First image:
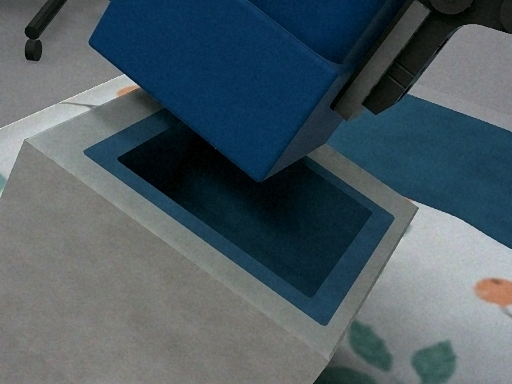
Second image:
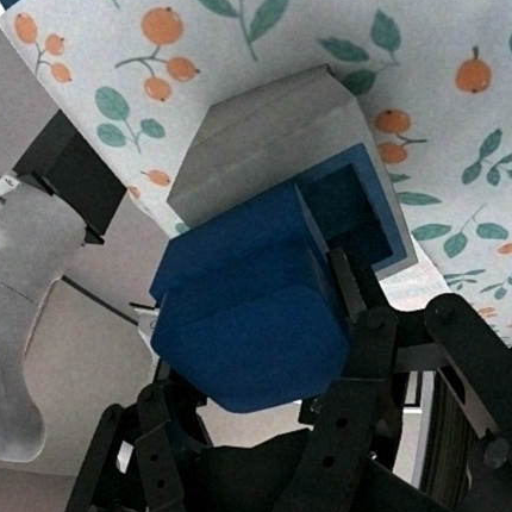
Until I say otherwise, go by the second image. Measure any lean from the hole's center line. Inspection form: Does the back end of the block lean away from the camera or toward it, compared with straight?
The back end leans 7° toward the camera.
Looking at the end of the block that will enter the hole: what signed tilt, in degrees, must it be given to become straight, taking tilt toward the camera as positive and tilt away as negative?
7°
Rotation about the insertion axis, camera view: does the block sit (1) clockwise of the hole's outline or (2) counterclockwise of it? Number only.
1
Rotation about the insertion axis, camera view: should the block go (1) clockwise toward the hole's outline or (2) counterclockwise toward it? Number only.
2
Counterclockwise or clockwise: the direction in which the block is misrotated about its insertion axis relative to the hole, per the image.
clockwise
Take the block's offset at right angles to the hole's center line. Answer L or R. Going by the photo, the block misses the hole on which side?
L
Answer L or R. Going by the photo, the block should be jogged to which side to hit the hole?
R
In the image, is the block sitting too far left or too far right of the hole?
Left
